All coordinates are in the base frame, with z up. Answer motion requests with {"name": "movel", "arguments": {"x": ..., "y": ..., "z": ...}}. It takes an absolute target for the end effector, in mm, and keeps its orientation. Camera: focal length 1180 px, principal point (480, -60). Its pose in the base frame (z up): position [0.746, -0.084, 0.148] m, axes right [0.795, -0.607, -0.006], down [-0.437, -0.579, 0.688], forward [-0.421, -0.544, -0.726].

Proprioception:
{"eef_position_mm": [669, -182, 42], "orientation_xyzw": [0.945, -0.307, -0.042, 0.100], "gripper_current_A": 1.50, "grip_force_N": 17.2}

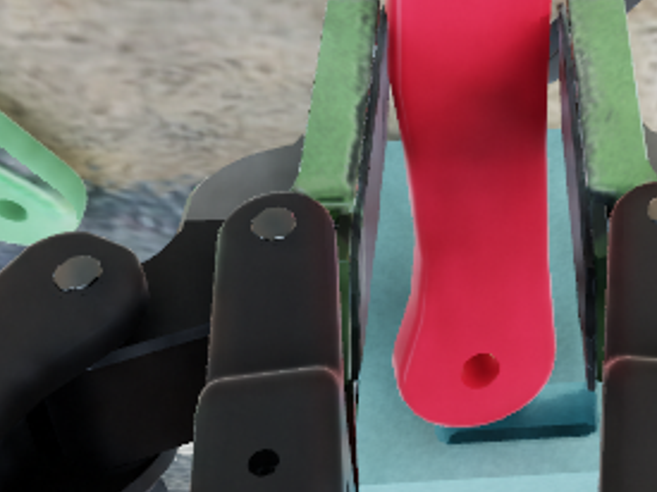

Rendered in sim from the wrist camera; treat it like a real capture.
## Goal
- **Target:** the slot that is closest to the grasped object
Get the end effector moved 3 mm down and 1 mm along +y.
{"name": "movel", "arguments": {"x": 669, "y": -181, "z": 39}}
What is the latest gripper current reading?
1.50 A
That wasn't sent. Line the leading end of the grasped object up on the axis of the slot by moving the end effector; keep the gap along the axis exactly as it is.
{"name": "movel", "arguments": {"x": 675, "y": -185, "z": 41}}
